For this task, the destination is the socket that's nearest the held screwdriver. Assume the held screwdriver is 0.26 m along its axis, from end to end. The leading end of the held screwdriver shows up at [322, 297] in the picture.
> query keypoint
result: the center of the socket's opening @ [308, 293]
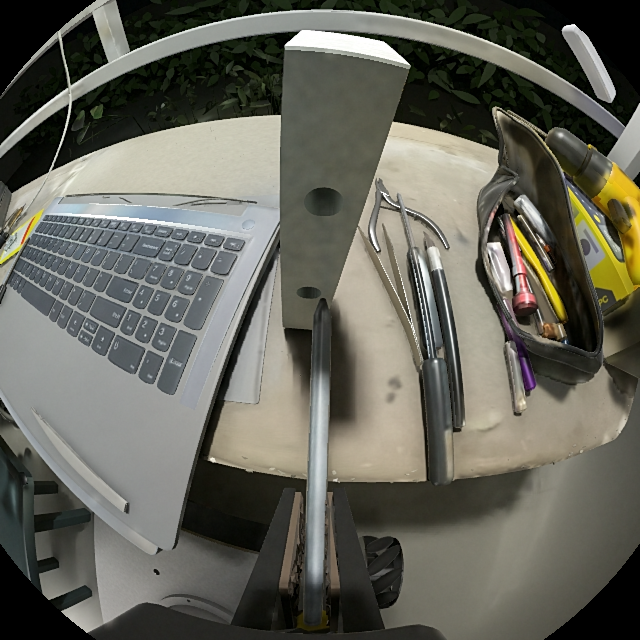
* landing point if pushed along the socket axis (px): [322, 296]
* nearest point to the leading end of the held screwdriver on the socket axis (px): [308, 294]
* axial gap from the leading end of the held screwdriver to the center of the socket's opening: 1 mm
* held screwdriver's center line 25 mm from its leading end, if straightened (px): [320, 352]
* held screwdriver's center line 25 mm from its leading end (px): [321, 352]
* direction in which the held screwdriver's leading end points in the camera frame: [0.03, -0.92, 0.39]

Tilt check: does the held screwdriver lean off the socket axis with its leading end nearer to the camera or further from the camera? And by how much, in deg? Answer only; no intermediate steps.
0°

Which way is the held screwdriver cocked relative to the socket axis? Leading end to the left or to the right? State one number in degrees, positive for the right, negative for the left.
-1

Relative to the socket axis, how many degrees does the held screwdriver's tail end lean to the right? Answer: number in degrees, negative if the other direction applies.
1

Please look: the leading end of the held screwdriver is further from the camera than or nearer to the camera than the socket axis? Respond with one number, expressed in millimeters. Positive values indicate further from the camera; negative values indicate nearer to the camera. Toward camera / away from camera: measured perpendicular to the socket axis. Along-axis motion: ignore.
2

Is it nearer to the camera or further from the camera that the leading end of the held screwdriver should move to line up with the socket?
nearer
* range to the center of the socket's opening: 11.7 cm
